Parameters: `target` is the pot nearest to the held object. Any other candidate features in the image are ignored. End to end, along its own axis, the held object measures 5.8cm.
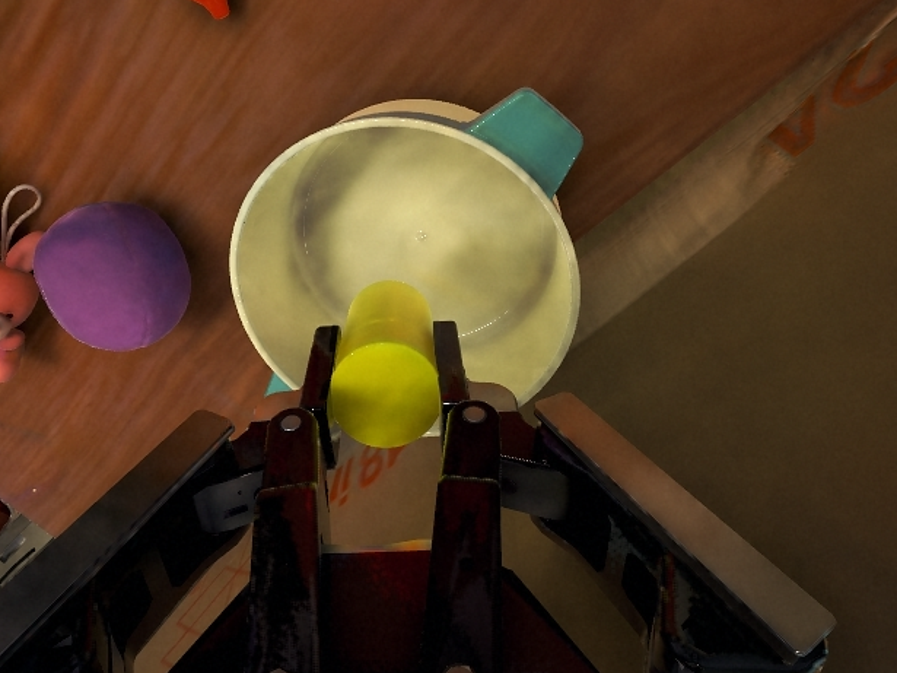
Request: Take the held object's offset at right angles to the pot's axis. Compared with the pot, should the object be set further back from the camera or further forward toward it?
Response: Further forward
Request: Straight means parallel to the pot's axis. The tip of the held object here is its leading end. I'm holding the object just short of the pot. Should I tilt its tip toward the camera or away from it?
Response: Toward the camera.
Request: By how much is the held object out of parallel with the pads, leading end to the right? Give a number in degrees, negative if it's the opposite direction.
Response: 0
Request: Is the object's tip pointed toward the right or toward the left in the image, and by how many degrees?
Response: Toward the left, 6°
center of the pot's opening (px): (395, 297)
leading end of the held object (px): (389, 320)
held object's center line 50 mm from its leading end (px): (385, 382)
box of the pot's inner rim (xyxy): [236, 126, 571, 431]
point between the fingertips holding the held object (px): (388, 348)
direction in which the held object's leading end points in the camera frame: [0.01, -0.25, 0.97]
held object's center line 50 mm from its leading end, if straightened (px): (353, 412)
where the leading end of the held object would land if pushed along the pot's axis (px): (392, 314)
